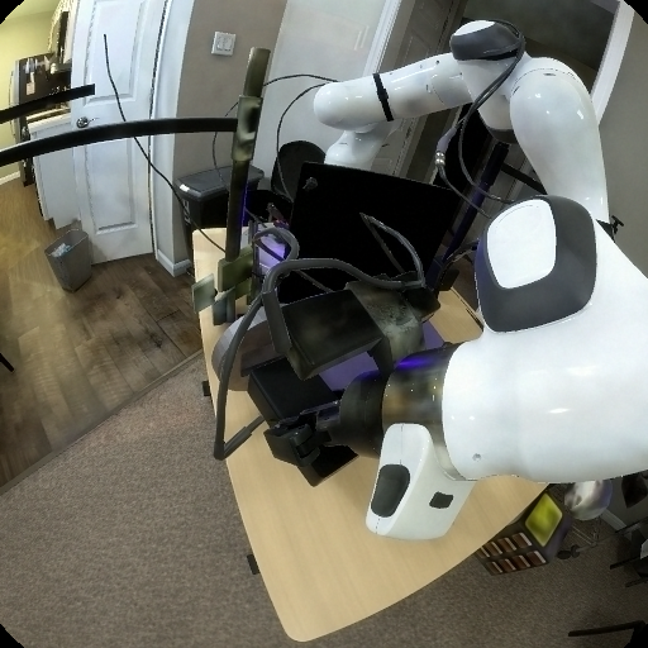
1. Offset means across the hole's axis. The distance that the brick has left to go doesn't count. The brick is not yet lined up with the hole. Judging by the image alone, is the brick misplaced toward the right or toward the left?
Toward the left
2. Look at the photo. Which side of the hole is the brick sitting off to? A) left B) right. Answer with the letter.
A
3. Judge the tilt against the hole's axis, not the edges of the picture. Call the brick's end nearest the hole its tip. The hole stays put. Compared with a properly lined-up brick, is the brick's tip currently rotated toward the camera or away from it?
The tip is rotated 3° toward the camera.
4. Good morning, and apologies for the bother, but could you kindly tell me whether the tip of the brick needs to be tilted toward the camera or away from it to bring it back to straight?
Away
